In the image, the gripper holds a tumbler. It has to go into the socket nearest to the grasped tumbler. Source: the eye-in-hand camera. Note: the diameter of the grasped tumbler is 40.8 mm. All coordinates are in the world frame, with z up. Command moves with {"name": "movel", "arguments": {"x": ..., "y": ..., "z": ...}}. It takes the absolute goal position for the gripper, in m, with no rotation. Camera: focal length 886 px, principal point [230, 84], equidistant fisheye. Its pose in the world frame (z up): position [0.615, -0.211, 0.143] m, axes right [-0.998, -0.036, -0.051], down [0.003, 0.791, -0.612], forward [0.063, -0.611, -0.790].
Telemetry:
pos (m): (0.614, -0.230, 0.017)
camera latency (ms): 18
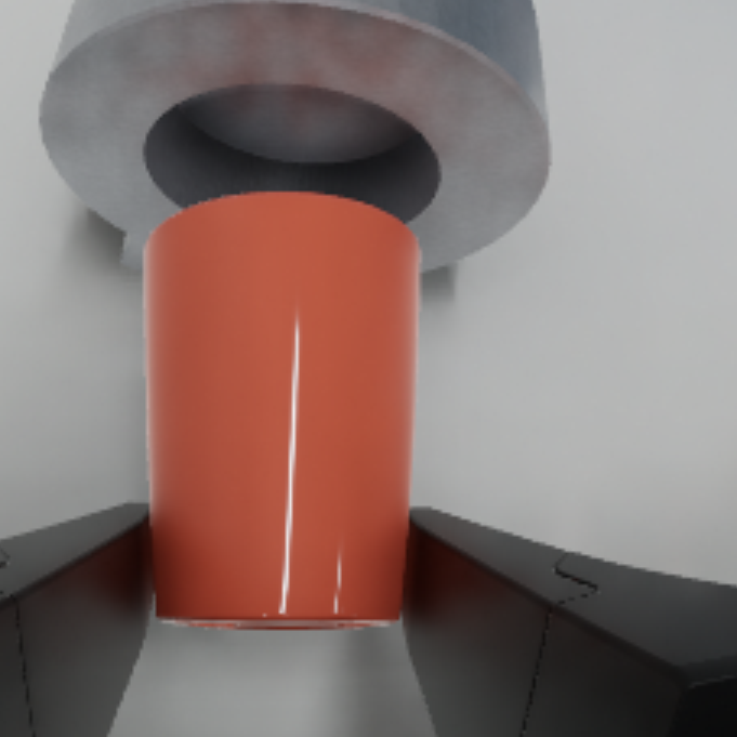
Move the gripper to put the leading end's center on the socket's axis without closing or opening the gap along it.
{"name": "movel", "arguments": {"x": 0.614, "y": -0.230, "z": 0.021}}
